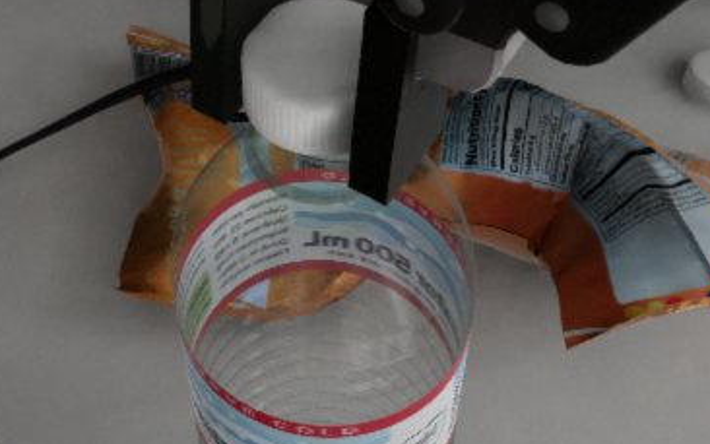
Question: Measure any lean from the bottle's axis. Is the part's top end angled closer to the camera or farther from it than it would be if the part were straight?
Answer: It's angled closer to the camera.
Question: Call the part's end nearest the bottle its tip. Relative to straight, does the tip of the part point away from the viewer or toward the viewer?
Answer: away
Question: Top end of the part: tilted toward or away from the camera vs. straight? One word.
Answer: toward
